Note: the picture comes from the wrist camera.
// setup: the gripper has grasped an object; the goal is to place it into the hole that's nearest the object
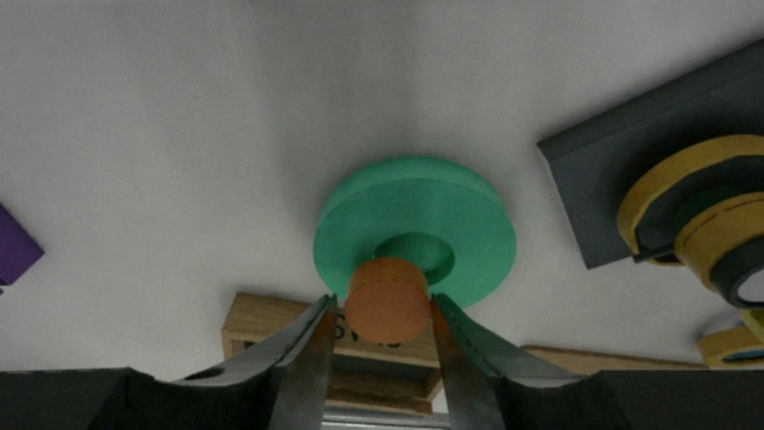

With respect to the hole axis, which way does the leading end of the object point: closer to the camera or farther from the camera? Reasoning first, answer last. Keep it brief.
Leading end at (387, 289)
10 mm back along its center line: (387, 305)
If it were straight, that would be at (387, 308)
The difference has a component of 2.7 px closer to the camera
At about 1.4 px/mm, that's 2.7 / 1.4 = 1.9 mm
Its tail end leans asin(1.9 / 10) = 11° that way, so its leading end points farther from the camera
Answer: Farther

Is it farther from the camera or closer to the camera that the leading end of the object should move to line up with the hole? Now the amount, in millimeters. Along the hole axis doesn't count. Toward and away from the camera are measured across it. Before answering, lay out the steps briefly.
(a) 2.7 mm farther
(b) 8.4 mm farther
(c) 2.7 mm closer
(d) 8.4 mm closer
Leading end at (387, 289), hole at (413, 262)
Gap along the axis ≈ 8.3 mm
Pushed straight in, it lands at (388, 275)
Its miss has a component of 12.2 px farther from the camera
Scale that way ≈ 1.45 px/mm
Offset = 12.2 / 1.45 = 8.4 mm
Answer: d

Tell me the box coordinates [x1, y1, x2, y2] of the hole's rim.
[372, 232, 455, 288]

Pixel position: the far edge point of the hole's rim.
(412, 288)

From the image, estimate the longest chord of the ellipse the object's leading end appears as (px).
80

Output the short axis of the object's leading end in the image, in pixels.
62

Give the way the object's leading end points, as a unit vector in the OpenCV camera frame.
[0.01, -0.48, 0.88]
